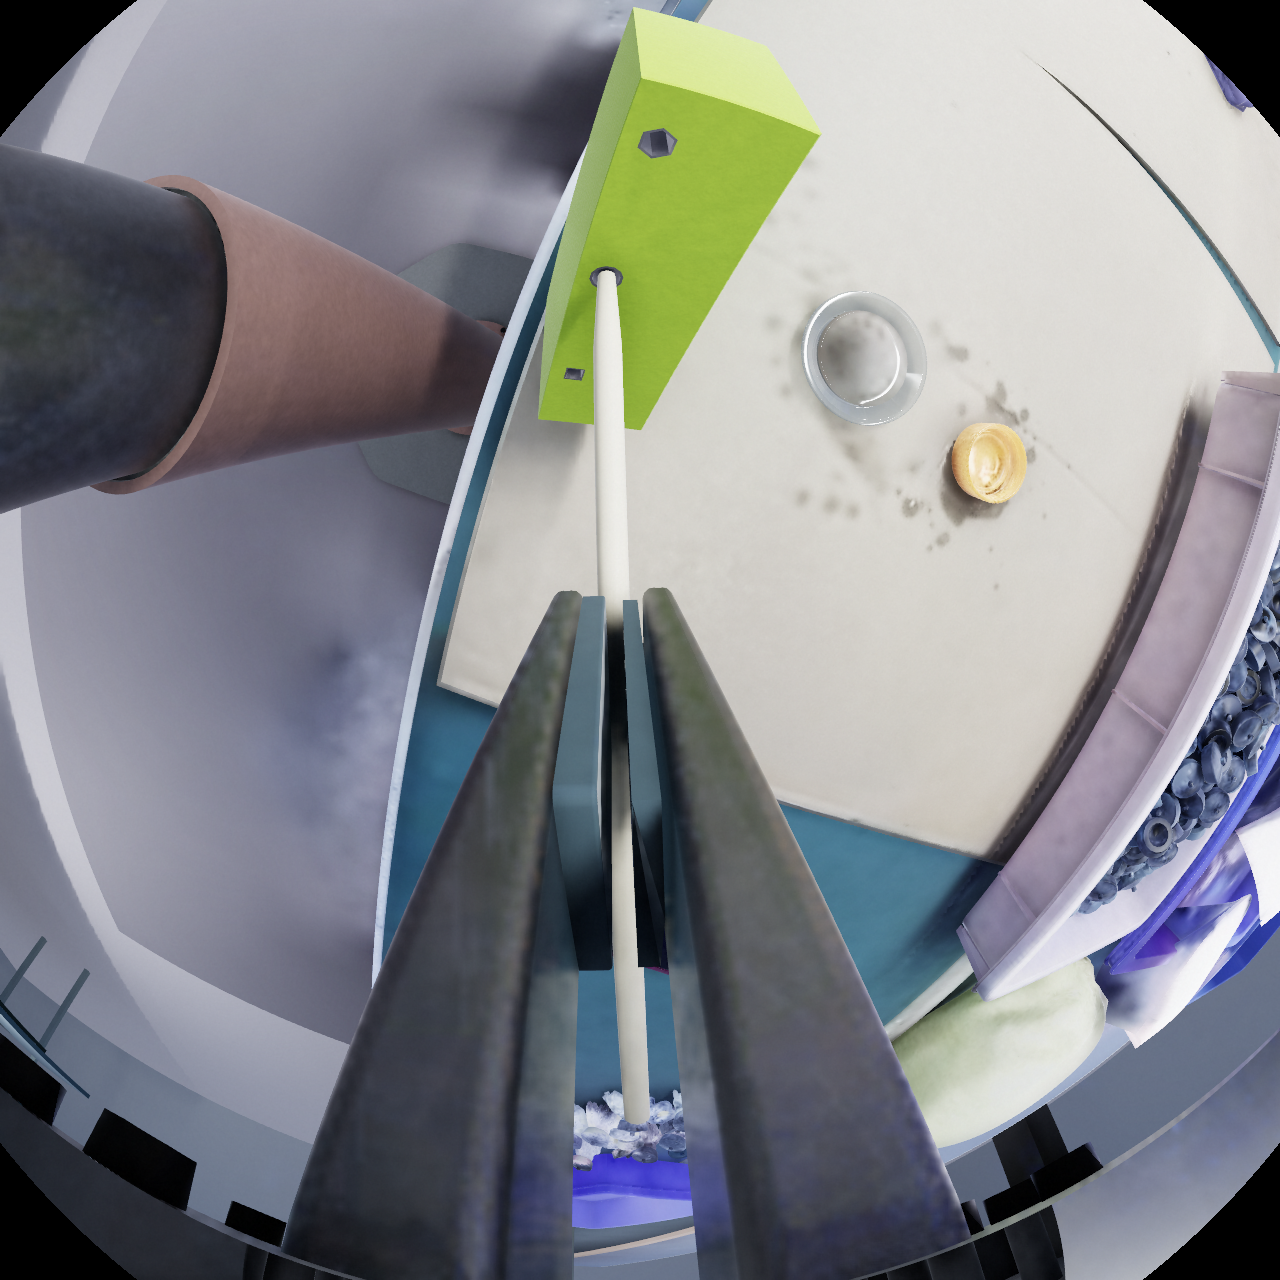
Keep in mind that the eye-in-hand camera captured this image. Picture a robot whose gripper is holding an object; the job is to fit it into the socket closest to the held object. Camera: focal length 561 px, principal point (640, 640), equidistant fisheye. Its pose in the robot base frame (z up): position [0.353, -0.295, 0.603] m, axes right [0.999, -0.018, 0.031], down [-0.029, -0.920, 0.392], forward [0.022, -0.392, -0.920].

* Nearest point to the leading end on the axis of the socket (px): (606, 289)
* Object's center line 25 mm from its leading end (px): (608, 379)
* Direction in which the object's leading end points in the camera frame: [-0.04, -0.99, 0.11]

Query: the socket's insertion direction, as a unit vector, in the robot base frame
[0.00, 0.82, -0.57]
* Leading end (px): (606, 274)

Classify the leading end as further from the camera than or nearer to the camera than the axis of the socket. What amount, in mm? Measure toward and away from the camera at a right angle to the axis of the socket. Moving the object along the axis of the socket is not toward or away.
Nearer, 4 mm

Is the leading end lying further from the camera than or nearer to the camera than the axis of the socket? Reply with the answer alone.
Nearer
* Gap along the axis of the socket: 4 mm
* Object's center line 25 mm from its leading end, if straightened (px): (606, 371)

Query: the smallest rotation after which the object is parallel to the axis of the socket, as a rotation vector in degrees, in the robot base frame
[-5, 0, 0]
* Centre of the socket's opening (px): (606, 278)

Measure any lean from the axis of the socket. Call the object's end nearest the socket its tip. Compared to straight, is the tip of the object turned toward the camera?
Yes

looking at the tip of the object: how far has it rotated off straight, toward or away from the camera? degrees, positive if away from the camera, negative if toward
-5°
